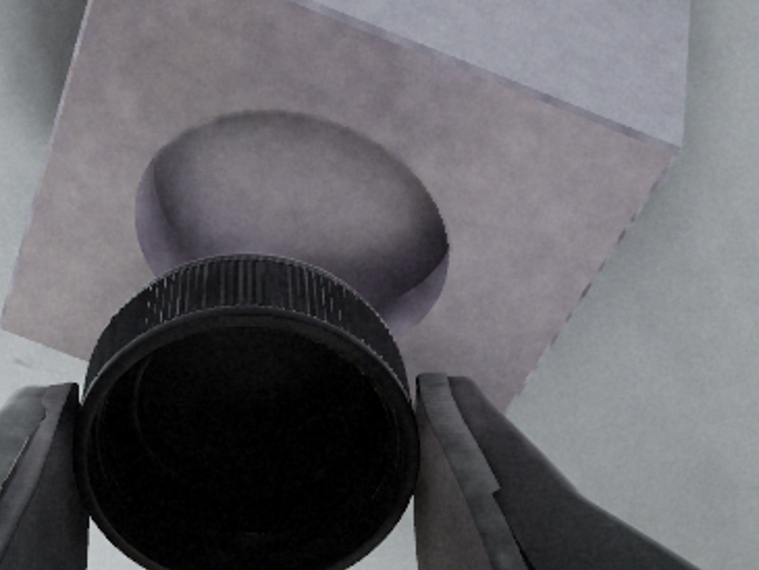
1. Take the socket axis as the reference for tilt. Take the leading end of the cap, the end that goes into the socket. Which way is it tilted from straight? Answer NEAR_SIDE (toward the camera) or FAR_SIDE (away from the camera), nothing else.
FAR_SIDE

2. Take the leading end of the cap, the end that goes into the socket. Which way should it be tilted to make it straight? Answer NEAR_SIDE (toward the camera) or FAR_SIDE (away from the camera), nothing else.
NEAR_SIDE

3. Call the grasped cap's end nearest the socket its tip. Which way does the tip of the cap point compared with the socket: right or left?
Left

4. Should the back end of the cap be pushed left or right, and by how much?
Left, 10°

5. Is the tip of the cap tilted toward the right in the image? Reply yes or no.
no

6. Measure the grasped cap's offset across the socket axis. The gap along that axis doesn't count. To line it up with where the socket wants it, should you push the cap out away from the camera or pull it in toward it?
Pull in

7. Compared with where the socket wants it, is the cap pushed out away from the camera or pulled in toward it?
Pushed out

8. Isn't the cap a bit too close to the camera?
No
